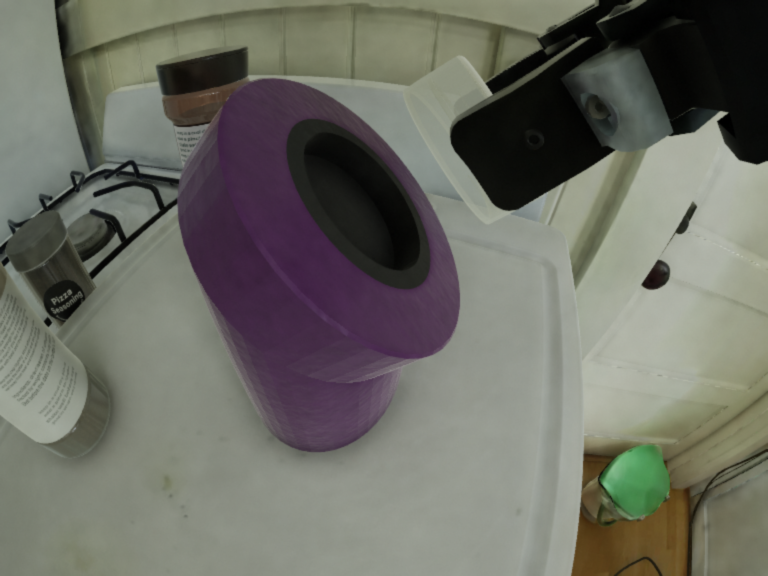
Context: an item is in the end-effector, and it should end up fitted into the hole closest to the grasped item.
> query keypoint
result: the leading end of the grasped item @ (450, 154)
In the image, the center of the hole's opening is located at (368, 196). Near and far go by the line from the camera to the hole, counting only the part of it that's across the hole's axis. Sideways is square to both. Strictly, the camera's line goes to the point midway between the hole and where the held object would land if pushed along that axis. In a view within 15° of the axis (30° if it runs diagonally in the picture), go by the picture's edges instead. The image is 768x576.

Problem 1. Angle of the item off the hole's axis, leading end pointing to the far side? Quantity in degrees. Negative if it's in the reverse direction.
-1

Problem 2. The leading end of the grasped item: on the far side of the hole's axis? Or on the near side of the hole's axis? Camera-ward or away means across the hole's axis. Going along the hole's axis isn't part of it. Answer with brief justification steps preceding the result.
Leading end at (450, 154), hole at (368, 196)
Gap along the axis ≈ 25.3 mm
Pushed straight in, it lands at (382, 201)
Its miss has a component of 7.6 px to the far side
Scale that way ≈ 1.4 px/mm
Offset = 7.6 / 1.4 = 5.4 mm
Answer: Far side

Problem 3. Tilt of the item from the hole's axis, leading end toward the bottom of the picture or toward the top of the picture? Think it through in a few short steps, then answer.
Leading end at (450, 154)
10 mm back along its center line: (481, 136)
If it were straight, that would be at (480, 135)
The difference has a component of 2.0 px toward the bottom of the picture
At about 3.71 px/mm, that's 2.0 / 3.71 = 0.5 mm
Its back end leans asin(0.5 / 10) = 3° that way, so its leading end points toward the top of the picture
Answer: Up
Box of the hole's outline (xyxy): [304, 132, 420, 270]
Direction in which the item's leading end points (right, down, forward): [-0.78, 0.39, 0.49]
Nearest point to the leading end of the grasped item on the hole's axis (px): (439, 145)
